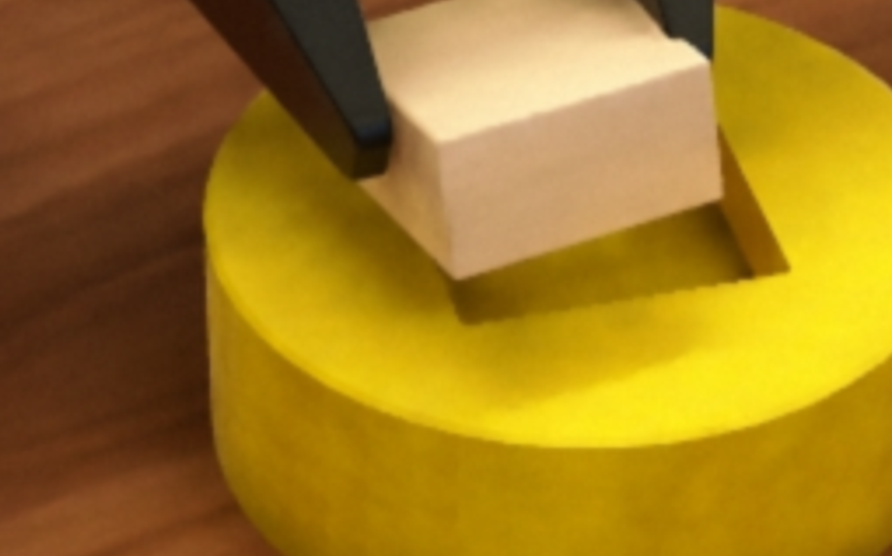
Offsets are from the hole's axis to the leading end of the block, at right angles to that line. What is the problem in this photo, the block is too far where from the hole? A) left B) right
A
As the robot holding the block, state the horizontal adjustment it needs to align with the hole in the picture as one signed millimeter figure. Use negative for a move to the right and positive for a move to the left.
-5.1 mm
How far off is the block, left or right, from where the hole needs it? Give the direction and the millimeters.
5.1 mm left
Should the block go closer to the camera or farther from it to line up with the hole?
Farther
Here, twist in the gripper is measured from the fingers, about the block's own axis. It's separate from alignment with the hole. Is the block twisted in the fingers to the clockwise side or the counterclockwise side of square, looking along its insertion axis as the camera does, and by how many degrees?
the counterclockwise side, 7 degrees
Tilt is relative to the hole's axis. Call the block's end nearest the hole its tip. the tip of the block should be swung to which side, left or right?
left
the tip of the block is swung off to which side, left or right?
right
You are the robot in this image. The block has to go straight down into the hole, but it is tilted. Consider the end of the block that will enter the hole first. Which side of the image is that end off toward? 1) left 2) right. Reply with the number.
2
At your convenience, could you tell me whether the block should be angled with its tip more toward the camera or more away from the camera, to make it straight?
Away
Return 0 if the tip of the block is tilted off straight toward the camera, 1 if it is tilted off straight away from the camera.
0
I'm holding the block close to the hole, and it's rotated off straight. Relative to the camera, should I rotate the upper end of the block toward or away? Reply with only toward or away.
toward
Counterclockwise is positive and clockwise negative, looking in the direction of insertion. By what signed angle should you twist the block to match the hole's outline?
-9°
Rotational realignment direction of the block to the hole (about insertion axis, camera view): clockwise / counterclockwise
clockwise
